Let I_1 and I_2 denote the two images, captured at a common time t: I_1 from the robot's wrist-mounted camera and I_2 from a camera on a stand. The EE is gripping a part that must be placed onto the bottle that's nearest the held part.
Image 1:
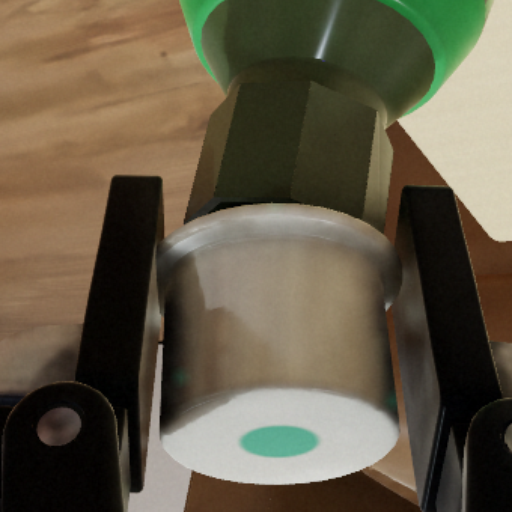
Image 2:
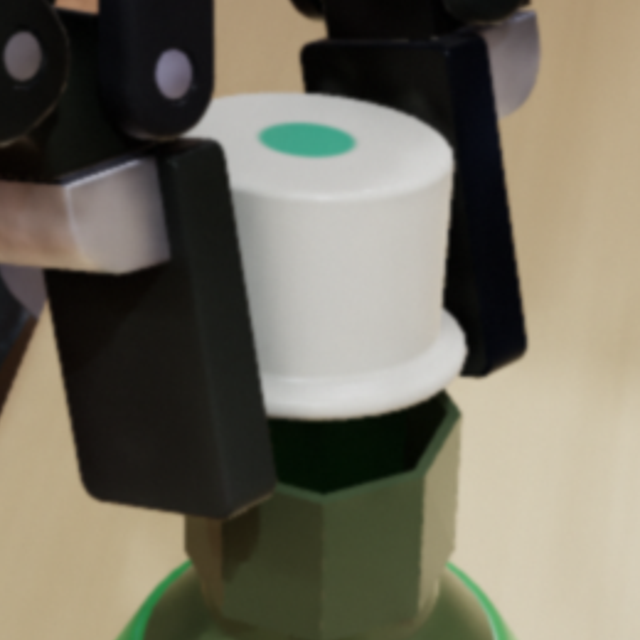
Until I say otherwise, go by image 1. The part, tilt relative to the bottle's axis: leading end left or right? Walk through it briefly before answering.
Leading end at (272, 274)
20 mm back along its center line: (279, 414)
If it were straight, that would be at (245, 418)
The difference has a component of 32.1 px right
At about 7.91 px/mm, that's 32.1 / 7.91 = 4.1 mm
Its tail end leans asin(4.1 / 20) = 12° that way, so its leading end points left
So: Left
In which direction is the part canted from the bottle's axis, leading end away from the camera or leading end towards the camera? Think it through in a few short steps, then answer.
If it were straight, the part would be seen about 67° from end-on
It's seen about 60° from end-on
Its tail end leans 67 - 60 = 7° towards the camera, so its leading end points away from the camera
So: Away
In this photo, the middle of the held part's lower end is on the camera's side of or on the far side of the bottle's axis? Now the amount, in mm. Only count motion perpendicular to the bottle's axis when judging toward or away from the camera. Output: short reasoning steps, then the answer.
Image 1: leading end at (272, 274), bottle at (280, 243)
Image 2: leading end at (293, 347), bottle at (322, 412)
Let g be the gap along the axis, d the offset away from image 1's camera, and s the offset to the right in image 1
s ≈ -0.3 mm
In image 1 it looks 4.3 mm out along the axis: 0.91 g + 0.43 d = 4.3
In image 2 it looks 6.8 mm out along the axis: 0.77 g - 0.44 d + 0.46 s = 6.8
Solving: g = 6.7 mm, d = -4.1 mm
So: Camera's side, 4.1 mm
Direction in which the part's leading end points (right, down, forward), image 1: [0.00, -0.72, 0.70]
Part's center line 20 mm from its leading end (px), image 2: (305, 170)
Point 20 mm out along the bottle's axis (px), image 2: (325, 261)
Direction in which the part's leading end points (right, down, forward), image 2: [-0.10, 0.92, 0.38]
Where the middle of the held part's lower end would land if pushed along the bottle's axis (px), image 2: (293, 396)
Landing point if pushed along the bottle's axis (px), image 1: (280, 231)
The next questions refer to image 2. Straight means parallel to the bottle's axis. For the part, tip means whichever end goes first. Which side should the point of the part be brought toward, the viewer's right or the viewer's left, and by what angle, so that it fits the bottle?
The viewer's right, 3°
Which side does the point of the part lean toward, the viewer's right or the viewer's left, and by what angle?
The viewer's left, 3°
